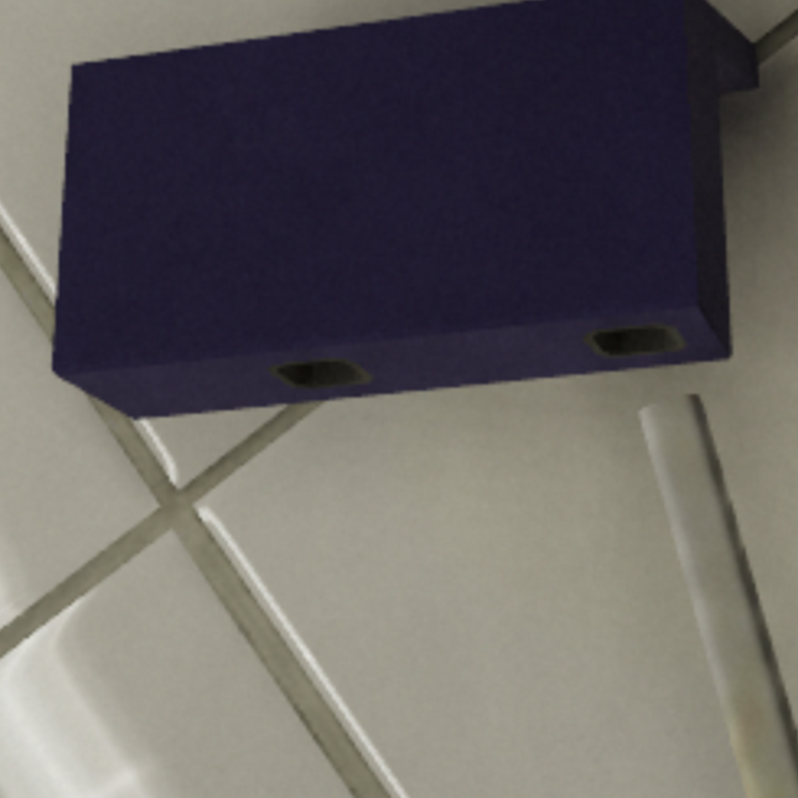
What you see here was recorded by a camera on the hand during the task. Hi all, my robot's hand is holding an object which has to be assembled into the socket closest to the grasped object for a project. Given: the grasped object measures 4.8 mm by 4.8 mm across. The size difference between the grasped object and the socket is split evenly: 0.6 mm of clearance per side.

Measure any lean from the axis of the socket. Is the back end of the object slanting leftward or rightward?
It slants rightward.
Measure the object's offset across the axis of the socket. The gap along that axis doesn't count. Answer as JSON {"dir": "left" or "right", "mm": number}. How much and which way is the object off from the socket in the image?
{"dir": "right", "mm": 2.6}
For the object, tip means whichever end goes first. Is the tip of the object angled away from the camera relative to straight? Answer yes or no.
yes
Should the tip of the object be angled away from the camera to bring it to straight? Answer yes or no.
no
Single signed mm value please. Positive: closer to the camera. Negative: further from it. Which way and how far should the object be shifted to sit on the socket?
1.9
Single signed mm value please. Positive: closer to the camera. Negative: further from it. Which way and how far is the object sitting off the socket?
-1.9
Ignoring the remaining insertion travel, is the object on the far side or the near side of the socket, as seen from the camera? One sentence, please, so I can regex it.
It is on the far side.
